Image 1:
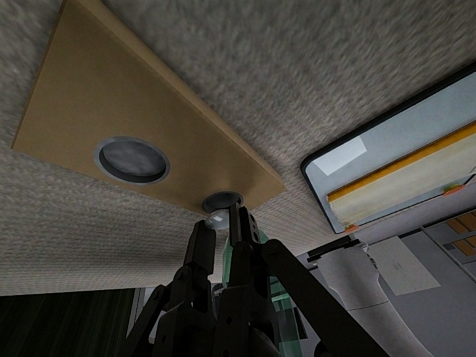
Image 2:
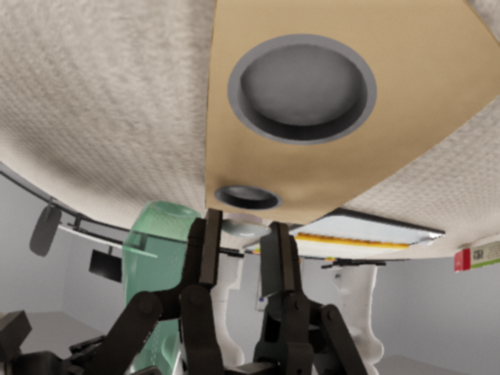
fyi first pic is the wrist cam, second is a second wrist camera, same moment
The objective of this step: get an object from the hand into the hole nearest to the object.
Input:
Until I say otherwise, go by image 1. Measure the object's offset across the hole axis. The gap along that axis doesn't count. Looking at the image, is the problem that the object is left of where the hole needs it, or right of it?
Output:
It's left of it.
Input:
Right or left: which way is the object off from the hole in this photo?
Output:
It's off to the left.
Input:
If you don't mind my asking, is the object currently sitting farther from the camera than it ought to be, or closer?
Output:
closer
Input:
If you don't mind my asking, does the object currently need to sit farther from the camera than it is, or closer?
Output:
farther
